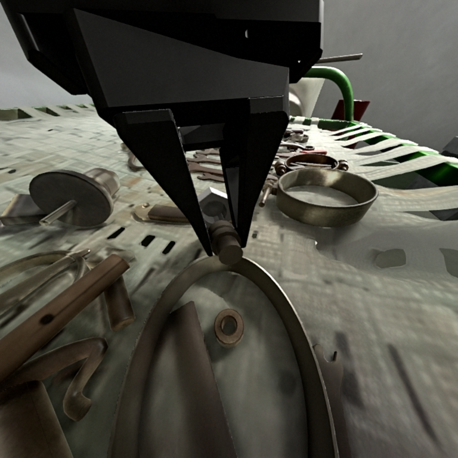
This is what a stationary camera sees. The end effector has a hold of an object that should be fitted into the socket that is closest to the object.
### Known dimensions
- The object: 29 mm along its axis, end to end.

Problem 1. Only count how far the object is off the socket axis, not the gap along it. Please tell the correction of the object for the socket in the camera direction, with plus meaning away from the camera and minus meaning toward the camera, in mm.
-4.2 mm
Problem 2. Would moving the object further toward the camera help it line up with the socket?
Yes
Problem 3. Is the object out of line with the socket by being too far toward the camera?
No
